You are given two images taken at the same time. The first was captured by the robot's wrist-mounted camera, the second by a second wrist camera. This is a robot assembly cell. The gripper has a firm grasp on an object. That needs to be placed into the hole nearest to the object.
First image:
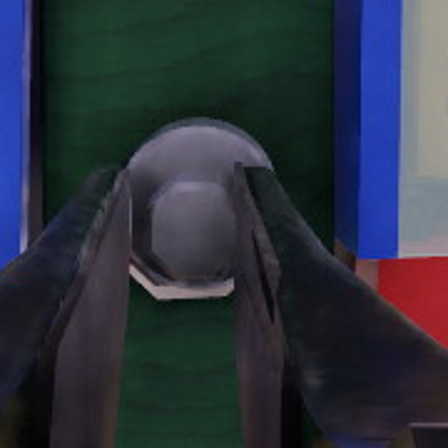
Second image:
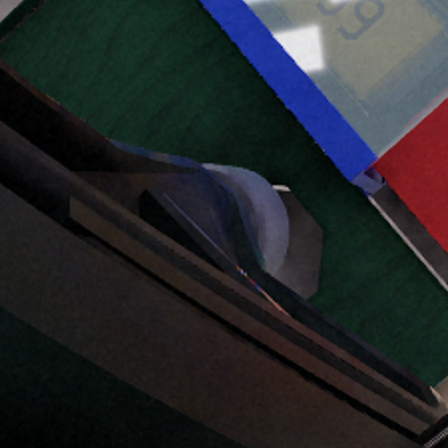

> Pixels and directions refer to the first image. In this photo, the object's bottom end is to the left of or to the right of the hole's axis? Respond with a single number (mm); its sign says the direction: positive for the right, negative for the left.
0.9
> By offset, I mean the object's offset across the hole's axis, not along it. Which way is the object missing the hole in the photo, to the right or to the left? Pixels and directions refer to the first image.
It's missing it to the right.
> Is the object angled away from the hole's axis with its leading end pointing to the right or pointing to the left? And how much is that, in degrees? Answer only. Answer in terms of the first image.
right, 8 degrees
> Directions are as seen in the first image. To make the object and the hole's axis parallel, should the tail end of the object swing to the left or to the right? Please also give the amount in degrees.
right, 8 degrees
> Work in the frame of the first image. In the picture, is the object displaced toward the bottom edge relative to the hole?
No
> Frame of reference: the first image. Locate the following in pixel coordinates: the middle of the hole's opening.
(191, 217)
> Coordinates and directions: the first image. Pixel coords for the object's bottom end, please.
(200, 193)
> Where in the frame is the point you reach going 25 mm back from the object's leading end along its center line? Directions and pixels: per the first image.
(195, 228)
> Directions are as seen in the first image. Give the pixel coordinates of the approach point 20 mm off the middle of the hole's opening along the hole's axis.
(206, 246)
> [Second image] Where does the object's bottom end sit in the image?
(231, 231)
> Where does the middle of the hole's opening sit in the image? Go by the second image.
(249, 254)
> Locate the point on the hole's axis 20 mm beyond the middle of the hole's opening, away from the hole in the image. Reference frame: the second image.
(212, 248)
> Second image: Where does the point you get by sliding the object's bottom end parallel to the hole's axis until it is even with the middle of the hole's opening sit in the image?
(238, 233)
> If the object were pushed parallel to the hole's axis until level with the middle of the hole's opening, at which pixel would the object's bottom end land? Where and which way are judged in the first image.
(197, 188)
